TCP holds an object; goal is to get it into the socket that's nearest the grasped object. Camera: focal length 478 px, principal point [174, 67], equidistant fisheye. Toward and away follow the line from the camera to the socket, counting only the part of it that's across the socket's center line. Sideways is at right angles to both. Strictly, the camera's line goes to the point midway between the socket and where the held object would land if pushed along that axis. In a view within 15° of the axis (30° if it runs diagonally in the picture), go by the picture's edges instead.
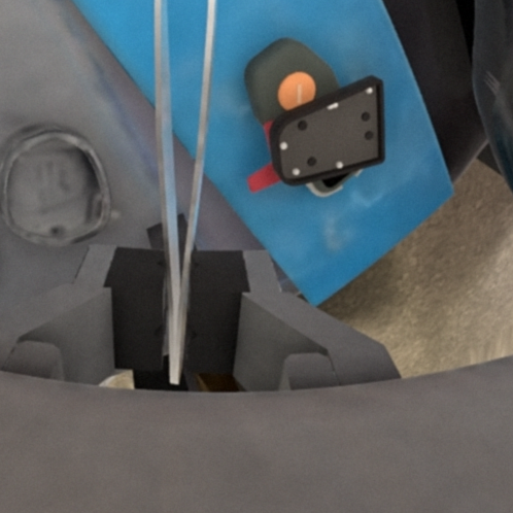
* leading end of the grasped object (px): [176, 375]
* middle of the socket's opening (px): [219, 387]
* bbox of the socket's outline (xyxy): [197, 361, 243, 415]
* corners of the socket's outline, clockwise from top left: [197, 374], [228, 361], [243, 402], [210, 415]
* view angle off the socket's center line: 35 deg
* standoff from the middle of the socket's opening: 10.1 mm
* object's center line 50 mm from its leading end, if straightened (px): [70, 227]
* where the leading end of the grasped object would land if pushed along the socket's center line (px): [191, 394]
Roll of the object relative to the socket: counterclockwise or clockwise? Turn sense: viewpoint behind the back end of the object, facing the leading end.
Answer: clockwise
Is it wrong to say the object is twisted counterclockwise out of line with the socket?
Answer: Yes
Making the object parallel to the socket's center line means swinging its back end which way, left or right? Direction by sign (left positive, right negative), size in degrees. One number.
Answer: 21
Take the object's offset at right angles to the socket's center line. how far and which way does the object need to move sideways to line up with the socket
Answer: 6.6 mm right
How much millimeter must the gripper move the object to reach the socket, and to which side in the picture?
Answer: 6.6 mm to the right
